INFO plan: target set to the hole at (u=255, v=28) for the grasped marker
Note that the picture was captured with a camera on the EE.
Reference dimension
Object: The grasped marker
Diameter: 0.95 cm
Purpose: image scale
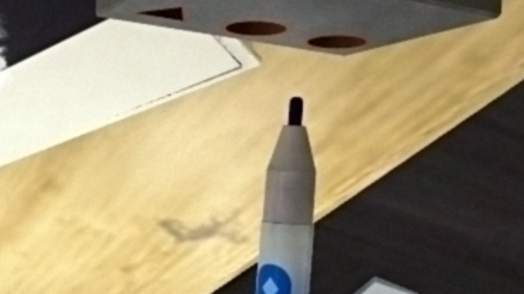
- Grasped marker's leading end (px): x=296, y=96
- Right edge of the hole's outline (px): x=286, y=29
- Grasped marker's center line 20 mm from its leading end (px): x=288, y=210
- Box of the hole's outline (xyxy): [225, 21, 286, 35]
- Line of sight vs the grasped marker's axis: 87.0°
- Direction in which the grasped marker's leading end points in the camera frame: [0.04, -0.99, -0.17]
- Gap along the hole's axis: 11.7 mm
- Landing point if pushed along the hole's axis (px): x=300, y=29
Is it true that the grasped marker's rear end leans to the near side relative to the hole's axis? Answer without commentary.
No
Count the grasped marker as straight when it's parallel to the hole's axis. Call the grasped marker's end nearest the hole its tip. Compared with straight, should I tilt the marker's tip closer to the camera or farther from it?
Farther from the camera.
